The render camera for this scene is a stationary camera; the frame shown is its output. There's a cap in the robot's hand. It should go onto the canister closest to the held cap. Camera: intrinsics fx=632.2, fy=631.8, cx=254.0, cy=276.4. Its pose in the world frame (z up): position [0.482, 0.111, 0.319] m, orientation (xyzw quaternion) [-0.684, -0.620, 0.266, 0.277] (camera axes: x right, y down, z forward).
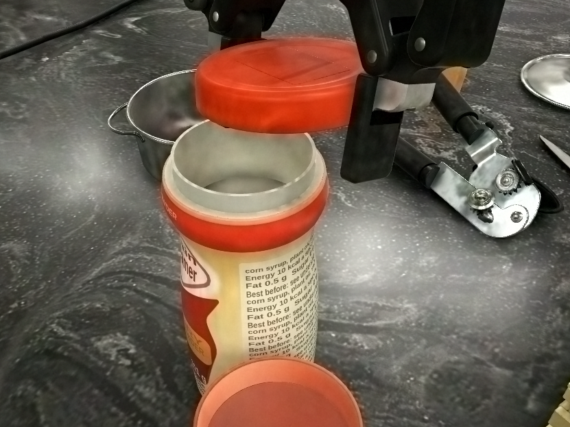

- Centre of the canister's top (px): [243, 150]
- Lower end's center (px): [290, 97]
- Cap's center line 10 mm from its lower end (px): [290, 72]
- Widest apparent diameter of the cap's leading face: 190 px
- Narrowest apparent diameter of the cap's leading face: 65 px
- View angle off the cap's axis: 71 deg
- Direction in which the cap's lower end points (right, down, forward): [0.05, 0.82, 0.57]
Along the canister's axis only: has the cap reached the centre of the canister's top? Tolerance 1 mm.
No
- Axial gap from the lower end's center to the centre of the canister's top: 31 mm
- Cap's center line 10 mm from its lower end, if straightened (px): [291, 73]
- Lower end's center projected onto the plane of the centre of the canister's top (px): [289, 162]
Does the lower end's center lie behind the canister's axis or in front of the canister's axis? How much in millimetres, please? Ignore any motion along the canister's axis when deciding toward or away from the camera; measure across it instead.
9 mm in front
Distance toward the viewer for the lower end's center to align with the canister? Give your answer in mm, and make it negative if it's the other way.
-9
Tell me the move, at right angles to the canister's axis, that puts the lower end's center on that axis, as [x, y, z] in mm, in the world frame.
[-11.3, -18.9, 0.0]
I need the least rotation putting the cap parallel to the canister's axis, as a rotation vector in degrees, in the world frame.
[-1, 10, 0]
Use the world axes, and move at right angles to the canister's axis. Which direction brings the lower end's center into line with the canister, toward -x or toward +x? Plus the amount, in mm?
11 mm -x
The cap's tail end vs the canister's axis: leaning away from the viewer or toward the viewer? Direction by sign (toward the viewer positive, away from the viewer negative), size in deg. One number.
-10
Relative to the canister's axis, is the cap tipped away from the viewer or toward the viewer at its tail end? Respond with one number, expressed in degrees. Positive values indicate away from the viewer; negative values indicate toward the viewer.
10
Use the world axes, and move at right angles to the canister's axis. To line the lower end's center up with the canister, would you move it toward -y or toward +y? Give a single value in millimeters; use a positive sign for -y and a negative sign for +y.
19
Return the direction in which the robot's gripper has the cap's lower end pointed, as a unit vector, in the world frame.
[0.17, 0.01, -0.99]
